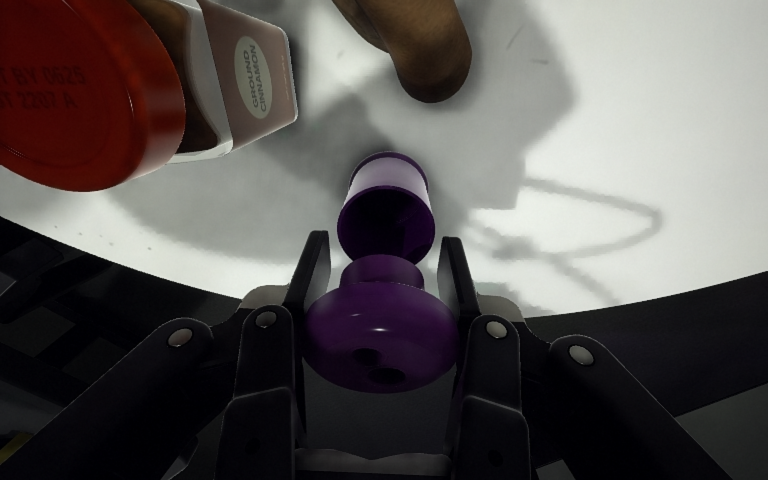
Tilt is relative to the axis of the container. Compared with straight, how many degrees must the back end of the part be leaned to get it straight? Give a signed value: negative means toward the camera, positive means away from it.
-13.8°

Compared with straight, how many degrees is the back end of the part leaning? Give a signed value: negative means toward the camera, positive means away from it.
+13.8°

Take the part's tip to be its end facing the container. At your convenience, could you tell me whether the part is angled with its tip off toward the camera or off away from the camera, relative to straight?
Toward

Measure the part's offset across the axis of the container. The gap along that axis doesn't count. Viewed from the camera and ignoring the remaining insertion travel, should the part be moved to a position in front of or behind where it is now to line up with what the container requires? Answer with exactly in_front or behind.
in_front

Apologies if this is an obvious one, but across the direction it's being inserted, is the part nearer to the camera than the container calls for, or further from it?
further
